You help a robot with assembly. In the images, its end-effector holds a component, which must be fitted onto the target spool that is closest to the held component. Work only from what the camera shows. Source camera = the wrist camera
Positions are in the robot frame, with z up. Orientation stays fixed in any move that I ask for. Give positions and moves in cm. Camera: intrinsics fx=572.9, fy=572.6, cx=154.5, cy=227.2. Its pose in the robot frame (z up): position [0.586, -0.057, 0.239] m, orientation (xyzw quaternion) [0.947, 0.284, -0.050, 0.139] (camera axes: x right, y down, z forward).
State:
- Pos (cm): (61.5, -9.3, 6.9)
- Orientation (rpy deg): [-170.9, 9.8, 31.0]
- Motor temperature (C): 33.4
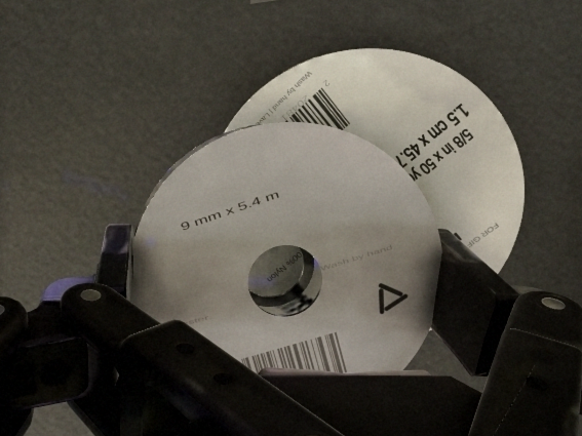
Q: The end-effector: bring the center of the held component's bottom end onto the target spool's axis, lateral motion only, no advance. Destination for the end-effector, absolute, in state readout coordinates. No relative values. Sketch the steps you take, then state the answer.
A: Now at (61.5, -9.3, 6.9)
Move by (1.6, 2.6, 0.0)
x: 61.5 + 1.6 = 63.1
y: -9.3 + 2.6 = -6.7
z: 6.9 + 0.0 = 6.9
Answer: (63.1, -6.7, 6.9)
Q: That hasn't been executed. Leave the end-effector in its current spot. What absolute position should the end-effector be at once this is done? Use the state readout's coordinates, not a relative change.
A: (61.5, -9.3, 6.9)
